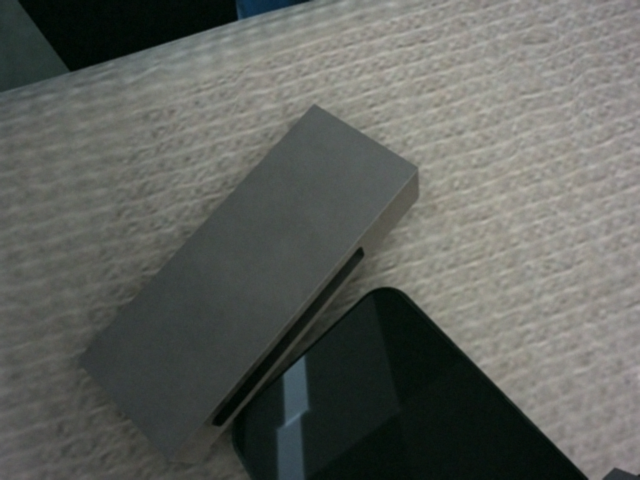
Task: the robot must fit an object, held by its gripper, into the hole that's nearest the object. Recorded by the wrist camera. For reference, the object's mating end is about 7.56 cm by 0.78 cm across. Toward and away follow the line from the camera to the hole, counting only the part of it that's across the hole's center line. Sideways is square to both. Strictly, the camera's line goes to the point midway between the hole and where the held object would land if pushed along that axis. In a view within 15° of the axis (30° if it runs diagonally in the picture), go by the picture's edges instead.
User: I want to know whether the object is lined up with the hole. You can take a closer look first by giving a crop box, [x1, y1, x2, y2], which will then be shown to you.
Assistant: [80, 120, 440, 480]
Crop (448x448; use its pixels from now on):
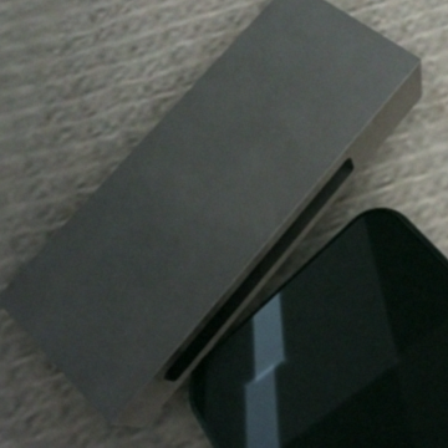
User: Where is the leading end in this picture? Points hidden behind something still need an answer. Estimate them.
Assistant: (282, 289)
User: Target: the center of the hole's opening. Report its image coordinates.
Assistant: (263, 267)
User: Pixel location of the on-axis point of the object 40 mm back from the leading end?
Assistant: (373, 409)
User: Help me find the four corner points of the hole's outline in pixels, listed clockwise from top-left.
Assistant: (350, 154), (354, 169), (175, 382), (160, 378)
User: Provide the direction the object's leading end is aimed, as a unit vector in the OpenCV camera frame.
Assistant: [-0.56, -0.60, 0.57]
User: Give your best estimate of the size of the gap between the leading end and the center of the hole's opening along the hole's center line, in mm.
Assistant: 8.8 mm
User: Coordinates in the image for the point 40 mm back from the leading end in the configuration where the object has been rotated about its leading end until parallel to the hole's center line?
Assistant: (399, 389)
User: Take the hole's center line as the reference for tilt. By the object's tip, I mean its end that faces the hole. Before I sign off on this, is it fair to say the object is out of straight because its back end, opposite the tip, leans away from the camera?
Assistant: No
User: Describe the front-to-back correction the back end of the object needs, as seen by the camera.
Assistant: Leaning away from the camera
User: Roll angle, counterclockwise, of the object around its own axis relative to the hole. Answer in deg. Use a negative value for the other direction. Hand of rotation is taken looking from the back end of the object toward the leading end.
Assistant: 6.1
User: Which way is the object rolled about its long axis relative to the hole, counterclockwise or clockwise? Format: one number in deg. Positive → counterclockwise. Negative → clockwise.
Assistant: 6.1
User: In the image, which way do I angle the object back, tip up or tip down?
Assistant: Tip down
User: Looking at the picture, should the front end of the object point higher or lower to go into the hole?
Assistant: lower
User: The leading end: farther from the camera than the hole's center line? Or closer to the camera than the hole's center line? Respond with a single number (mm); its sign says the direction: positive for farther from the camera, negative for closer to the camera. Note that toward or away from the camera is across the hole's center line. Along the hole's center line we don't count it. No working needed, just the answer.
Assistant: -1.8
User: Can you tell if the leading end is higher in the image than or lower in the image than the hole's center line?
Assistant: Lower
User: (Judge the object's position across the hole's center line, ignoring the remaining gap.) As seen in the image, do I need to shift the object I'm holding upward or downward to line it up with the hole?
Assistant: upward
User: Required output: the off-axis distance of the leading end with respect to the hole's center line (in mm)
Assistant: 2.3 mm
